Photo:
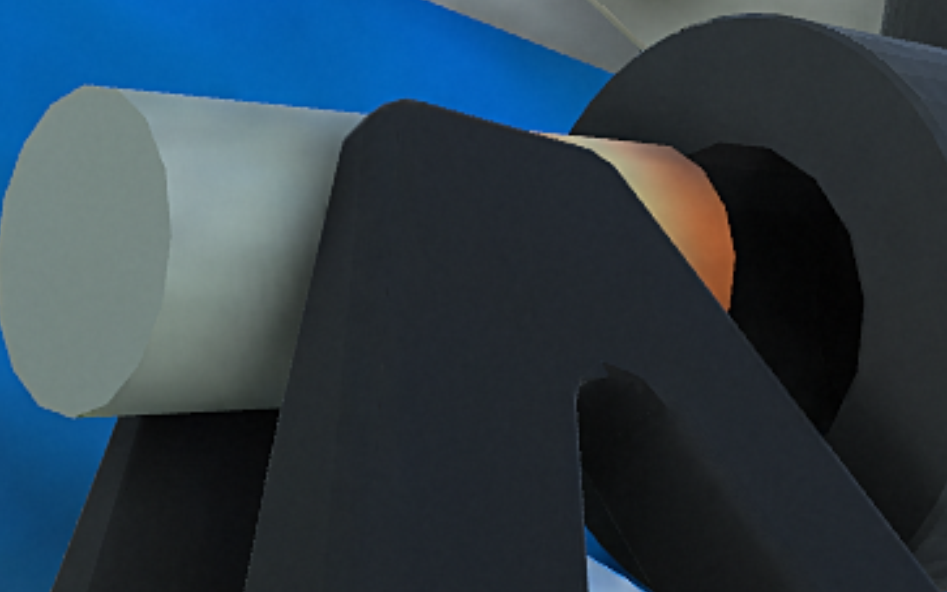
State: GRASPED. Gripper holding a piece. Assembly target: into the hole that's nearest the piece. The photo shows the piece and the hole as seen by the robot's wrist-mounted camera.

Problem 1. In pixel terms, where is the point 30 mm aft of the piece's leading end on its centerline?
[188, 251]

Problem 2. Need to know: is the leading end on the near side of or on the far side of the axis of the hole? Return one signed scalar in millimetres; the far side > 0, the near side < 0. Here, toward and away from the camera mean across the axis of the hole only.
3.5

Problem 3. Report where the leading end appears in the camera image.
[639, 264]

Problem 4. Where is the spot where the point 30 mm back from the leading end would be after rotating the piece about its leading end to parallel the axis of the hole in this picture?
[188, 247]

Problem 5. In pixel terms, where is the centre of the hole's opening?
[726, 309]

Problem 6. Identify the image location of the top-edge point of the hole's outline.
[728, 141]

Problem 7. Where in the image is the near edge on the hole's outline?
[864, 314]

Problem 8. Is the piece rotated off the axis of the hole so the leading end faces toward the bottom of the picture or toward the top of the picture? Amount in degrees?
0°

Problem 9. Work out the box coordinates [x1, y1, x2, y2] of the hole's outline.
[606, 143, 862, 480]

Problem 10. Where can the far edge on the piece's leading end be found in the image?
[553, 263]

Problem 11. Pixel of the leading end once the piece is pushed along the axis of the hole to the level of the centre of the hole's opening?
[680, 265]

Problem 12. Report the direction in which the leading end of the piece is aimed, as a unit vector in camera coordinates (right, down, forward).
[0.67, 0.14, 0.73]
